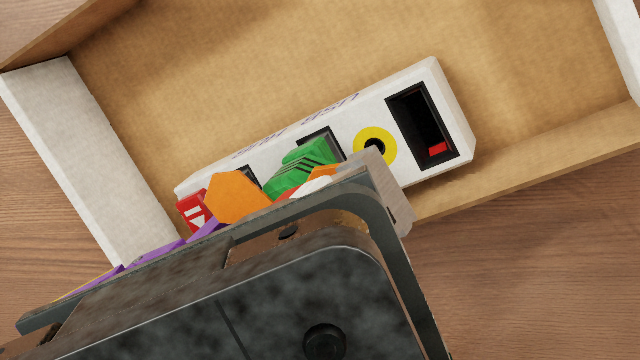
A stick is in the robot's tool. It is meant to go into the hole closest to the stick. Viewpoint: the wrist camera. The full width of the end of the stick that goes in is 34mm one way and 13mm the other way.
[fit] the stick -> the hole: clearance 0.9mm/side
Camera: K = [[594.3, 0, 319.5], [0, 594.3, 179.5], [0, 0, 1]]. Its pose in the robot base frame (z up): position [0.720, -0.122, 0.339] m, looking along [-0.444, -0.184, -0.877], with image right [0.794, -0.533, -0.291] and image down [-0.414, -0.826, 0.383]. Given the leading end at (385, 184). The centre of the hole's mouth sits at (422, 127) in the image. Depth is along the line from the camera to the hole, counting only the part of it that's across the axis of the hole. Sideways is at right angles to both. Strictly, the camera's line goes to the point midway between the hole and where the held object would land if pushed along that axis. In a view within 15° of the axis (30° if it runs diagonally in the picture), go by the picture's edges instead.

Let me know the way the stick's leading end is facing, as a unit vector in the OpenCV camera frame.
[0.47, -0.46, 0.75]

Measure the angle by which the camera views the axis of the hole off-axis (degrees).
19.4°

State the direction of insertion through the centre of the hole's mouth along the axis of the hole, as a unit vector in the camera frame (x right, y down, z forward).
[0.29, -0.38, 0.88]

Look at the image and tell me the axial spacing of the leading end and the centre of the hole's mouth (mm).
78 mm

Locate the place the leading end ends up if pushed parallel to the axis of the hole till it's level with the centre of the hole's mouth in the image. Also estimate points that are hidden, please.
(415, 124)

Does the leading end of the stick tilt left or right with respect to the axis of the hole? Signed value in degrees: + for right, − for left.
8.2

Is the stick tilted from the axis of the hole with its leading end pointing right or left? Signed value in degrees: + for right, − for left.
8.2

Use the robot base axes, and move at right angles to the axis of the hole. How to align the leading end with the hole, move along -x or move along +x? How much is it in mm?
+x, 2 mm

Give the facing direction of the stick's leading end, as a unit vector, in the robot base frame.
[0.23, -0.01, -0.97]

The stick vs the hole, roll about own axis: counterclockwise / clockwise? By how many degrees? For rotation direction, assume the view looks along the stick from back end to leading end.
counterclockwise, 2.1°

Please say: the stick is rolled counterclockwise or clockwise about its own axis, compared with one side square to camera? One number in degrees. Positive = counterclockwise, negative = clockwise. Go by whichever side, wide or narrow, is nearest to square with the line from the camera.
-25.1

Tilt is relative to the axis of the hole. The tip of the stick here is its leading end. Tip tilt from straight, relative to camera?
10.8° toward the camera.

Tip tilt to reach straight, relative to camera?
10.8° away from the camera.

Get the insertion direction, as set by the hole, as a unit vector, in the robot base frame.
[0.00, 0.00, -1.00]

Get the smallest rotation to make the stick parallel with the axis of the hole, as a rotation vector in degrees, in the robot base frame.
[0, 13, 0]
